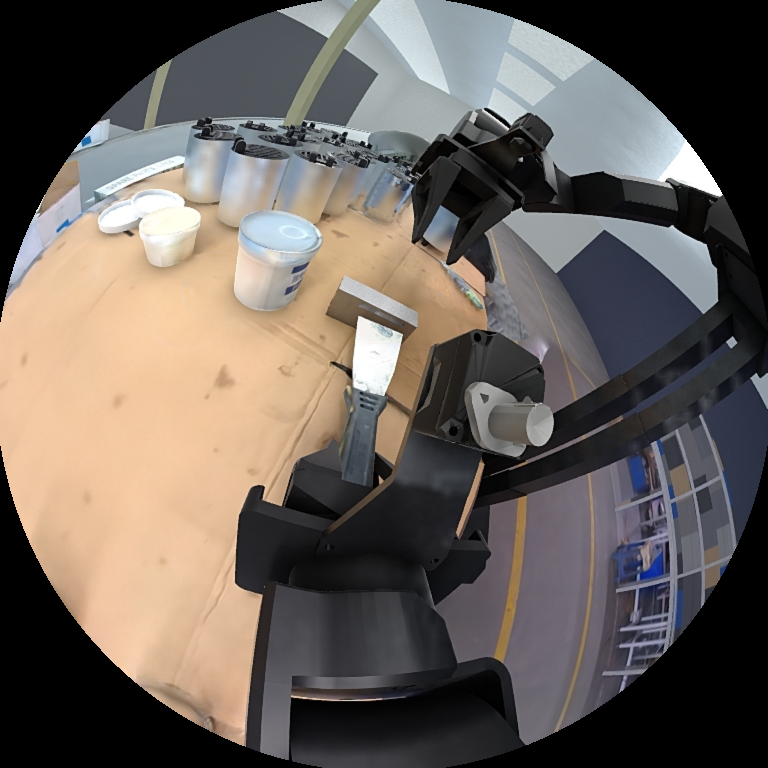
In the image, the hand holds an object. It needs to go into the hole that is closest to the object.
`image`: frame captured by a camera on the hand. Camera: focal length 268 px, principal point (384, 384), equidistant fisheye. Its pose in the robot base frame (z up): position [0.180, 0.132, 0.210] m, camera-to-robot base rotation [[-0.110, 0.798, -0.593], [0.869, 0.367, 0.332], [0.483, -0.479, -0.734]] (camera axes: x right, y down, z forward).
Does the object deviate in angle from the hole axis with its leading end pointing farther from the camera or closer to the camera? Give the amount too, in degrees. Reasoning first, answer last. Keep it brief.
If it were straight, the object would be seen about 41° from end-on
It's seen about 36° from end-on
Its rear end leans 41 - 36 = 5° closer to the camera, so its leading end points farther from the camera
So: farther, 5 deg
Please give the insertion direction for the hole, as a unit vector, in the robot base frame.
[-1.00, 0.00, 0.00]
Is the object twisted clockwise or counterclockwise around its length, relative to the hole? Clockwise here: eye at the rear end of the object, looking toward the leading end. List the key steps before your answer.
Across its leading end, its midline runs from (358, 316) to (402, 334)
Matched to the hole, that would run from (359, 314) to (401, 336)
So it's rolled about 6° counterclockwise
So: counterclockwise
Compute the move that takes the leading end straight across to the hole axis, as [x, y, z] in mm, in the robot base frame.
[0.0, -0.2, -0.7]
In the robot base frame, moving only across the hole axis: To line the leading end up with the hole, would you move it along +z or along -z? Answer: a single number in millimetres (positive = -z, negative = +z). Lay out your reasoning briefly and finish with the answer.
Move right ≈ -0.4 mm, along [0.00, 0.94, 0.35]
Move farther from the camera ≈ 0.6 mm, along [0.00, 0.35, -0.94]
z: -0.4 × 0.35 + 0.6 × -0.94 = -0.7 mm
So: 0.7
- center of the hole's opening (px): (382, 315)
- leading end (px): (380, 325)
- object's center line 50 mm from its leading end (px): (374, 357)
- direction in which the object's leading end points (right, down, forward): [0.11, -0.74, 0.67]
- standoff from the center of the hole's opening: 17.8 mm
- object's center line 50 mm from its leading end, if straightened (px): (374, 360)
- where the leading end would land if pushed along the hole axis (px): (382, 314)
